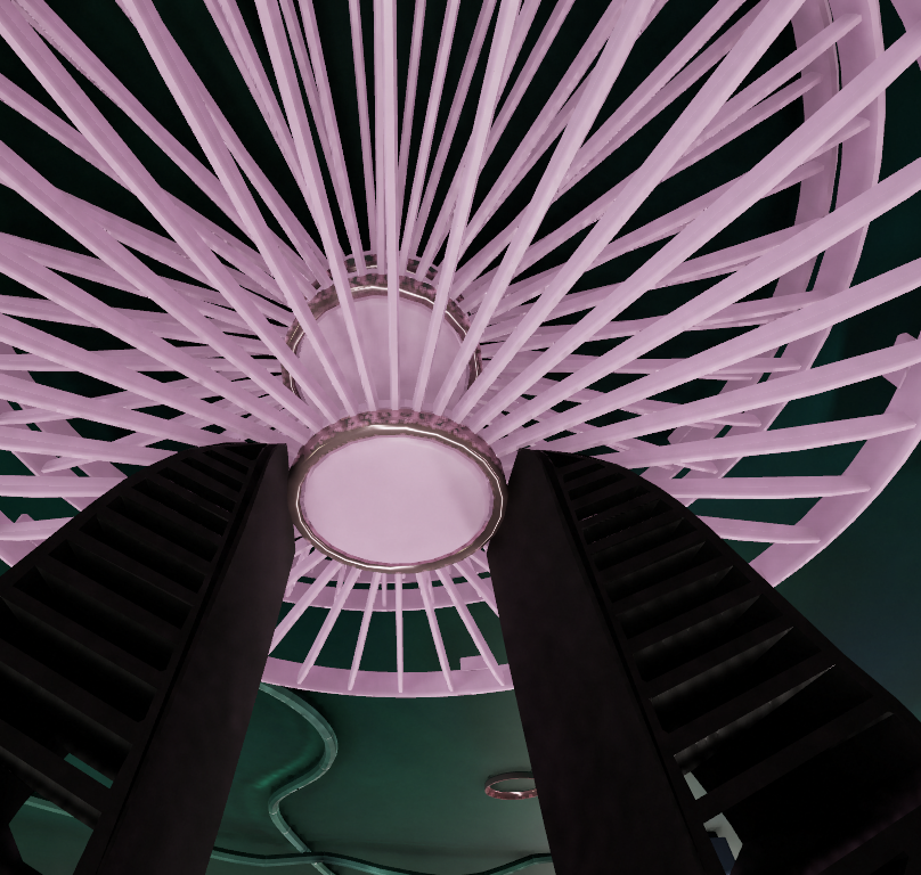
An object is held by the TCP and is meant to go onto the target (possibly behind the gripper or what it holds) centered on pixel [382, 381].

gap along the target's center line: 5.5 mm
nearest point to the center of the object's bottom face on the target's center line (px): (381, 401)
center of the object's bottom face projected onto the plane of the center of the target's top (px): (397, 432)
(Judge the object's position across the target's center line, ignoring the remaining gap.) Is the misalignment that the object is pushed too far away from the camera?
Yes
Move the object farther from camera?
No
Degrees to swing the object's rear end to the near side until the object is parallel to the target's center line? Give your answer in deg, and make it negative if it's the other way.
+1
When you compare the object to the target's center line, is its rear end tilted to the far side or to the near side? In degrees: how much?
far side, 1°
